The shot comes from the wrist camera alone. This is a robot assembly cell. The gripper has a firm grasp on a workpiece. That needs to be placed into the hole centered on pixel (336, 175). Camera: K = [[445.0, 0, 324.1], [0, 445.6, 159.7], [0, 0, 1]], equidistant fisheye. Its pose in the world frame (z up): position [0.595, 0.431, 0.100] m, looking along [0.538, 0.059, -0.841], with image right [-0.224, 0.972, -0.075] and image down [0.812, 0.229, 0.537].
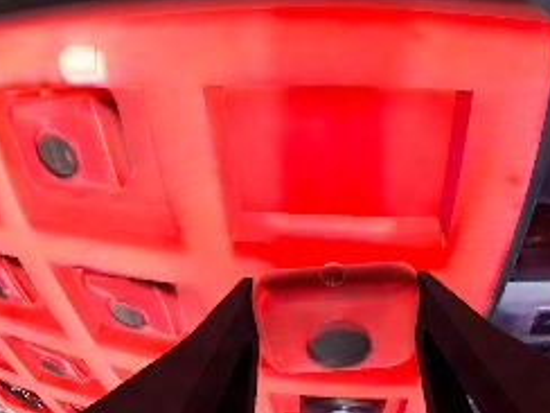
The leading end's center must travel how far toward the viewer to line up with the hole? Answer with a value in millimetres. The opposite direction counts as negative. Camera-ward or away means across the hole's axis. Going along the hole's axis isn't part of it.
32.1
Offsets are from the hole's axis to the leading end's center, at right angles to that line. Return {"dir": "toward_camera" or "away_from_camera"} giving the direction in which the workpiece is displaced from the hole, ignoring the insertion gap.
{"dir": "away_from_camera"}
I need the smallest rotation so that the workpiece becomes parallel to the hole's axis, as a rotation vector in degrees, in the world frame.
[4, 7, 0]
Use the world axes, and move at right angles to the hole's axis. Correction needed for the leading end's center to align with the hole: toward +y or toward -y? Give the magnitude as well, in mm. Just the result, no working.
-y, 8.8 mm
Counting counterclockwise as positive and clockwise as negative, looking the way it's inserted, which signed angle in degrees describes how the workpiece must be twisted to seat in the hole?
-4°
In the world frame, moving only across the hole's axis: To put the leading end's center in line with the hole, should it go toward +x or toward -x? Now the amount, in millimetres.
-x, 31.0 mm
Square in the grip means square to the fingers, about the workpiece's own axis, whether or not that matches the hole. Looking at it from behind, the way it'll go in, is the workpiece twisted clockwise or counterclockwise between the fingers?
counterclockwise
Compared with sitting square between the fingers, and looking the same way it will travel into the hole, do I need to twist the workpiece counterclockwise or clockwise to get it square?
clockwise
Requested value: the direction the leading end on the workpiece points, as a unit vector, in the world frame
[0.11, -0.07, -0.99]
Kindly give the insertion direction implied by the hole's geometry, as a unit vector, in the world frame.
[0.00, 0.00, -1.00]
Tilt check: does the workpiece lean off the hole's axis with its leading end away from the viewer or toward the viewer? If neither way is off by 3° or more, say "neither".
Away
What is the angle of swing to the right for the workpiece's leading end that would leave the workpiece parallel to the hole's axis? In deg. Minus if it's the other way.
5
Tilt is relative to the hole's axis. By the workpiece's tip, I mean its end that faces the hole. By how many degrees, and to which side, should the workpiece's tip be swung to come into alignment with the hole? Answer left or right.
5 degrees, right
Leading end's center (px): [336, 311]
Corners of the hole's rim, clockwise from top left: [201, 84], [474, 89], [446, 248], [228, 240]
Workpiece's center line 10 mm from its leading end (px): [338, 339]
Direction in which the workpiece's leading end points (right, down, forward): [-0.02, -0.45, 0.89]
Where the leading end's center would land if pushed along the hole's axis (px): [340, 266]
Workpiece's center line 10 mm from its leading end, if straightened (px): [334, 342]
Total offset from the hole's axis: 32.2 mm
